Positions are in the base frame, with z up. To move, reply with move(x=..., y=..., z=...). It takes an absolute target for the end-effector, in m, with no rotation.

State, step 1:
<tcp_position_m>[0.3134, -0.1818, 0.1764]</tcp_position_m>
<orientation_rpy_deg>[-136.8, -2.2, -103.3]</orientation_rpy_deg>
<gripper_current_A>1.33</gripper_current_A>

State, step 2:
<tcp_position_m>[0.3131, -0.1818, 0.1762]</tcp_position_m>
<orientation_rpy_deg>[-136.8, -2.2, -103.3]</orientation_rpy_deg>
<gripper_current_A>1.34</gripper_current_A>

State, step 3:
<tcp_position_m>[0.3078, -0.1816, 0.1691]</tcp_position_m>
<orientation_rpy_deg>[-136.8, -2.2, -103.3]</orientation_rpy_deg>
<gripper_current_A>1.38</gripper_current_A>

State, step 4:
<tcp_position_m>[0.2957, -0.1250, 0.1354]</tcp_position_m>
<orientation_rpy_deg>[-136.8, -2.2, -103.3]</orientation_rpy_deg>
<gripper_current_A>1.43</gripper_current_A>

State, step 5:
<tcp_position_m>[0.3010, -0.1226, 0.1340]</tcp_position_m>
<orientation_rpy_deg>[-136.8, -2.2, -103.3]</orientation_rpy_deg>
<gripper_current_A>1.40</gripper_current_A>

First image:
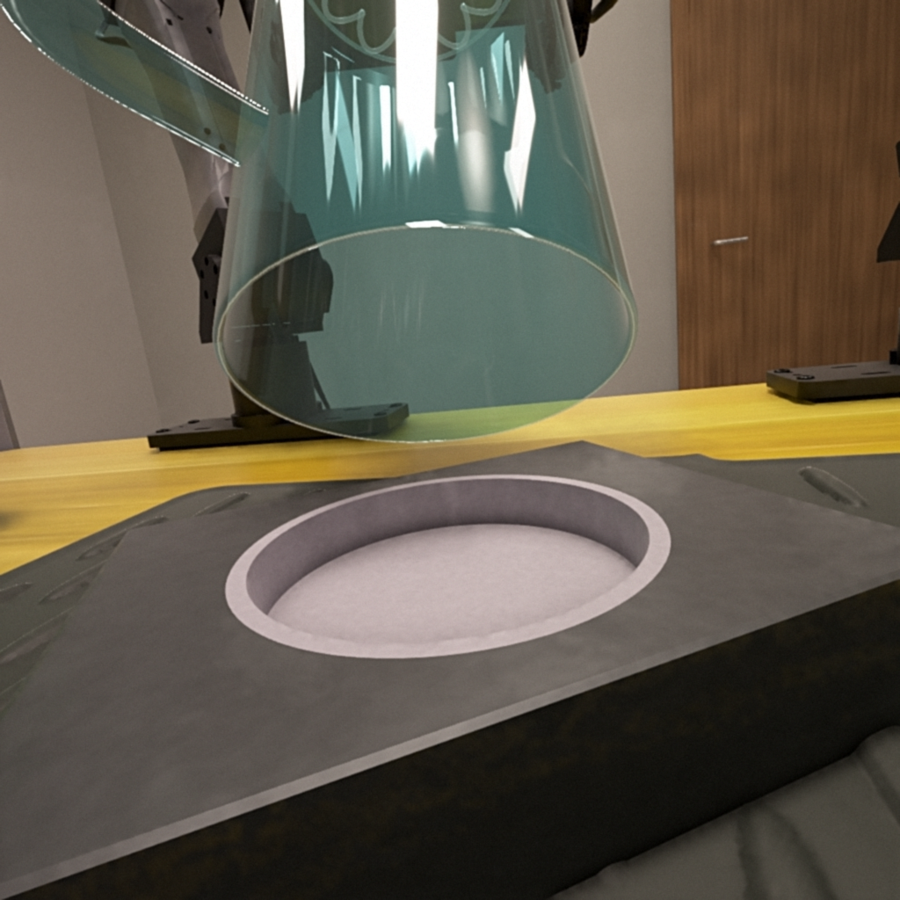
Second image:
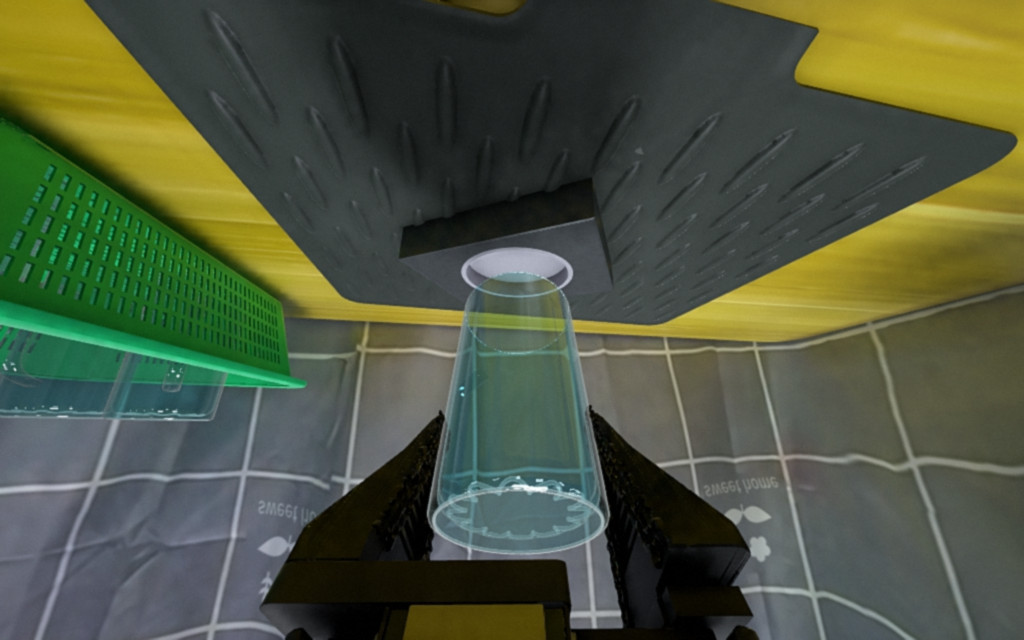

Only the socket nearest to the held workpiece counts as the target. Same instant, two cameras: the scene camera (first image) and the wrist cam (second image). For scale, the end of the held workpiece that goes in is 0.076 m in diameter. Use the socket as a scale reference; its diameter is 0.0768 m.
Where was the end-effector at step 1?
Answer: [0.3134, -0.1818, 0.1764]
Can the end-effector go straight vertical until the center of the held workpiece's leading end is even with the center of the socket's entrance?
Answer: move(x=0.3010, y=-0.1226, z=0.1013)
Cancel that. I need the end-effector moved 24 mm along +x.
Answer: move(x=0.3250, y=-0.1226, z=0.1340)
